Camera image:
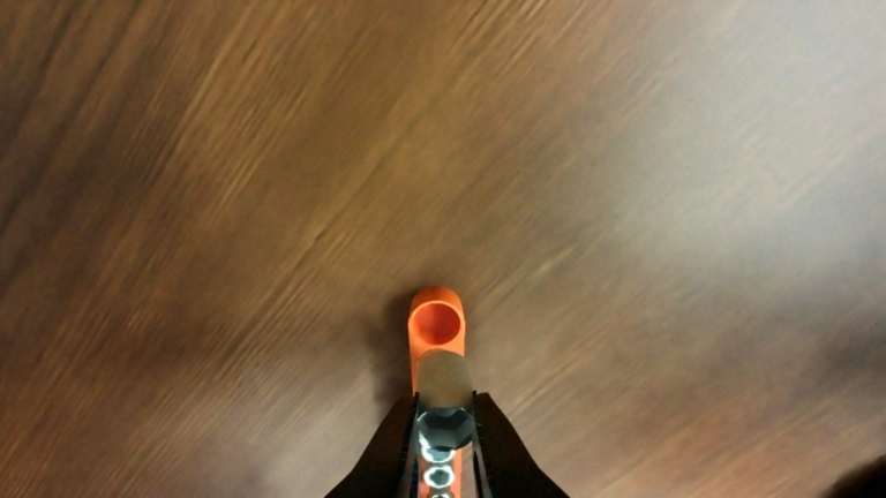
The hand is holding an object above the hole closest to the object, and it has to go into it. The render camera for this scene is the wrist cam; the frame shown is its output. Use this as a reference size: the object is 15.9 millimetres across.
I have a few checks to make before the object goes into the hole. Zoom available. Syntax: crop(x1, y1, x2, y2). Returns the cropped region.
crop(340, 280, 540, 480)
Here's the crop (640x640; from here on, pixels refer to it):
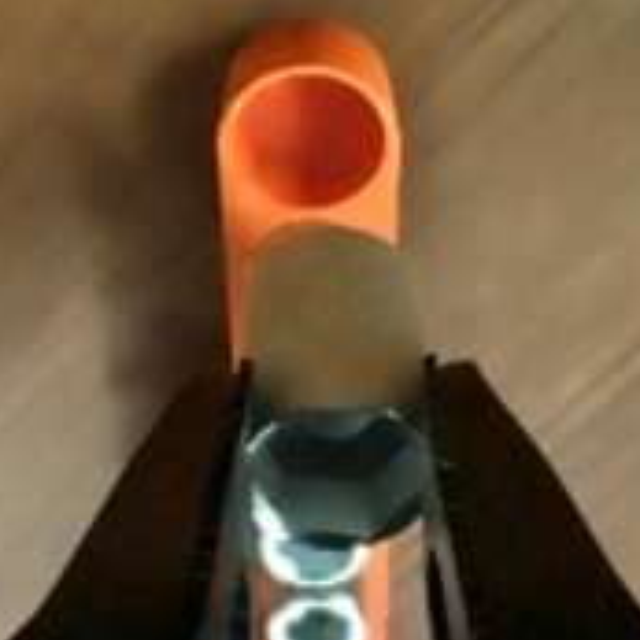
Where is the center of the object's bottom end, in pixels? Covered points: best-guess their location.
(332, 293)
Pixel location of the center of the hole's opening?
(307, 142)
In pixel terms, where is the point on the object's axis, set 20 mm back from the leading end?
(339, 474)
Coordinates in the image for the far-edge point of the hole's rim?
(309, 208)
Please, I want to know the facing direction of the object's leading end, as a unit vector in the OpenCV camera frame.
[-0.02, -0.37, 0.93]
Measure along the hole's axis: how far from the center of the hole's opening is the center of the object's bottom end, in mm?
18.0 mm
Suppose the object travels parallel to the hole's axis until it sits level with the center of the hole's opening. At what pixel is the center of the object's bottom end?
(329, 181)
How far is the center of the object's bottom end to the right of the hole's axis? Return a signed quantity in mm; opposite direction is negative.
2.2
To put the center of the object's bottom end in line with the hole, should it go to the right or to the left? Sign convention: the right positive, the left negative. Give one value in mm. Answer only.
-2.2
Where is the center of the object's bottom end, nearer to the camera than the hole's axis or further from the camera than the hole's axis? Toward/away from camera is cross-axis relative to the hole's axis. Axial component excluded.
Further
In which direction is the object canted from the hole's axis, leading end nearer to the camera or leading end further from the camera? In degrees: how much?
Nearer, 2 degrees
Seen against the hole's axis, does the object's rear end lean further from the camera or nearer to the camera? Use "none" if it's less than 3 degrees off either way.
none
